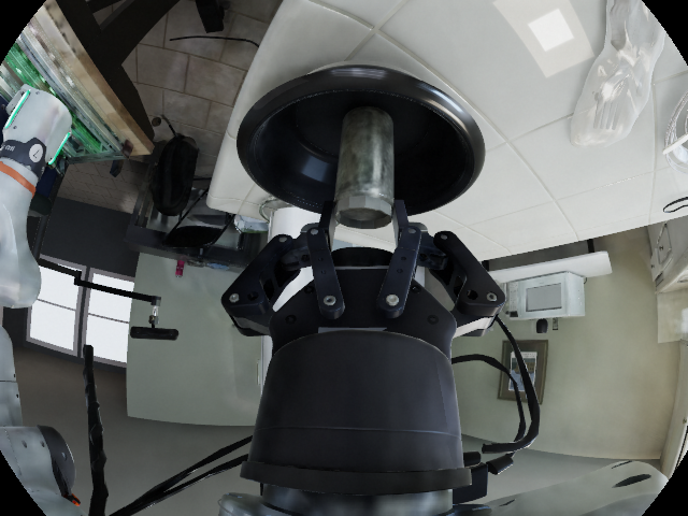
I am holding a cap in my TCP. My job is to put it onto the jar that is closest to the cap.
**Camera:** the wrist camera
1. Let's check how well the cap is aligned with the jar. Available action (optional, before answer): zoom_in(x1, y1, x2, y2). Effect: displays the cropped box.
zoom_in(320, 180, 430, 290)
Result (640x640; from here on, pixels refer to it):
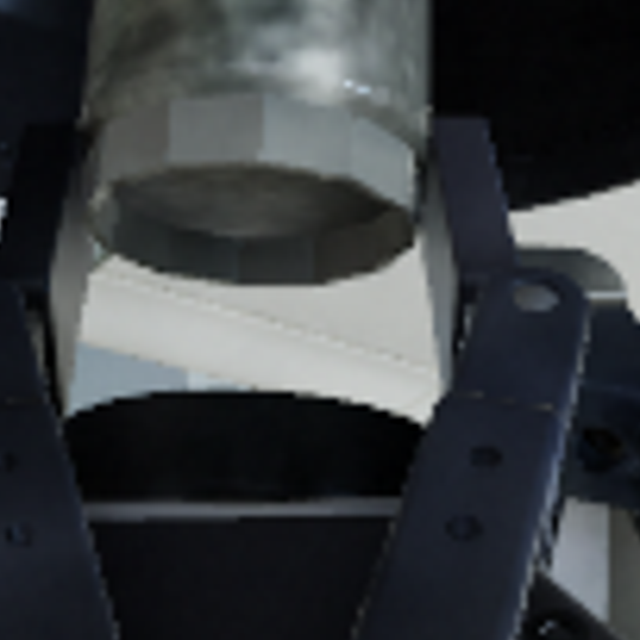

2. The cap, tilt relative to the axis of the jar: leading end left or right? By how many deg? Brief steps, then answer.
Leading end at (253, 451)
10 mm back along its center line: (249, 538)
If it were straight, that would be at (248, 539)
The difference has a component of 0.7 px right
At about 9.16 px/mm, that's 0.7 / 9.16 = 0.1 mm
Its tail end leans asin(0.1 / 10) = 1° that way, so its leading end points left
So: 1 deg left

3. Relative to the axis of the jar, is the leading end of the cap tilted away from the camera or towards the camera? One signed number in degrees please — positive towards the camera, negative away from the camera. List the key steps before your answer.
If it were straight, the cap would be seen about 76° from end-on
It's seen about 73° from end-on
Its tail end leans 76 - 73 = 3° towards the camera, so its leading end points away from the camera
So: -3
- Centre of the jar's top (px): (249, 230)
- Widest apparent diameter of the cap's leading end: 403 px
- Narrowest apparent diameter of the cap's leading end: 115 px
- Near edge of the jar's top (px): (251, 160)
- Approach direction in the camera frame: [0.08, -0.97, 0.24]
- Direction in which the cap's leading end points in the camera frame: [0.07, -0.96, 0.28]
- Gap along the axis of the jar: 25.7 mm
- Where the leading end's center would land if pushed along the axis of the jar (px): (265, 238)
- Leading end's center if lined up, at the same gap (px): (236, 446)
